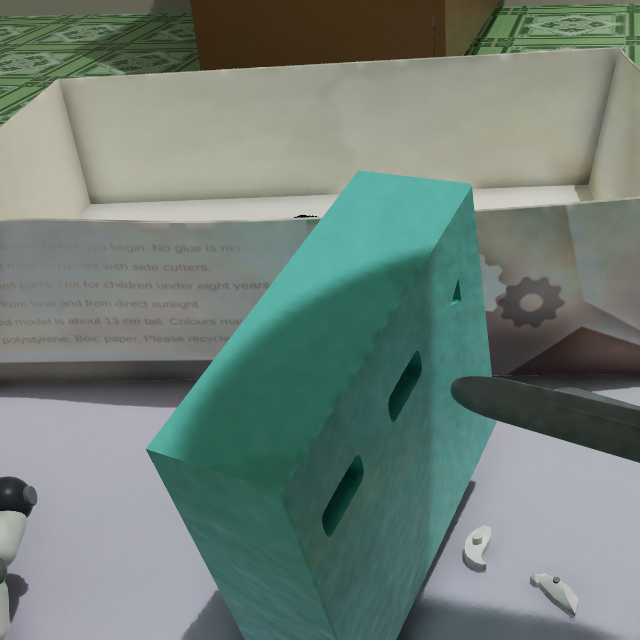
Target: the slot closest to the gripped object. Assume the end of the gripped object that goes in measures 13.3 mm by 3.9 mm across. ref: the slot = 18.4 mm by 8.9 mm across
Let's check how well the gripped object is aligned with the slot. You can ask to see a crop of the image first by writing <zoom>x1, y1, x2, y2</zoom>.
<zoom>270, 230, 640, 600</zoom>
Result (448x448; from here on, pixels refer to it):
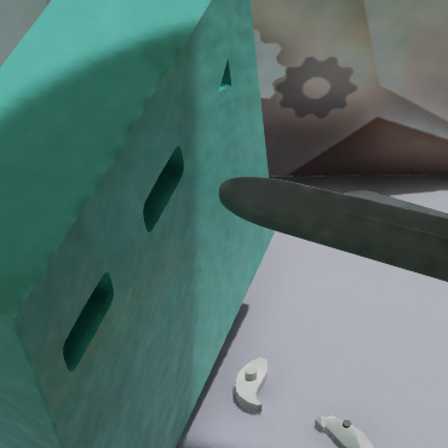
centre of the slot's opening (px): [164, 188]
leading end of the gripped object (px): [219, 189]
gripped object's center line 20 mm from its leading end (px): [325, 217]
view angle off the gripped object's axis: 73°
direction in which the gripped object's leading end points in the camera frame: [-0.87, -0.21, 0.44]
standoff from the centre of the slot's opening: 13 mm
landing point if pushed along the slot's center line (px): [157, 174]
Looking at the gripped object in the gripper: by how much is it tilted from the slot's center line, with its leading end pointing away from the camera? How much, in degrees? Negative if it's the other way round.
-1
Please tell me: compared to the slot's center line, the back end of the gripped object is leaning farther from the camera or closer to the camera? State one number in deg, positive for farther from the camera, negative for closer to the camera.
1
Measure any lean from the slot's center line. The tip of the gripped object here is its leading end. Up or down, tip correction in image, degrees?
Down 2°
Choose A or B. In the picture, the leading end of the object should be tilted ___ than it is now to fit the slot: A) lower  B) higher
A
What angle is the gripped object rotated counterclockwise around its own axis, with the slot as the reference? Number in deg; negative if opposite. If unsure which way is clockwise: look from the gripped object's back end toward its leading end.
-15
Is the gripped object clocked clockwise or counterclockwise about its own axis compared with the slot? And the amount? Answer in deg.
15° clockwise
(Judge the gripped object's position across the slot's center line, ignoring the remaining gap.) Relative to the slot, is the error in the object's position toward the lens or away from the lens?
Toward the lens
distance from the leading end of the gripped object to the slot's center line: 6 mm
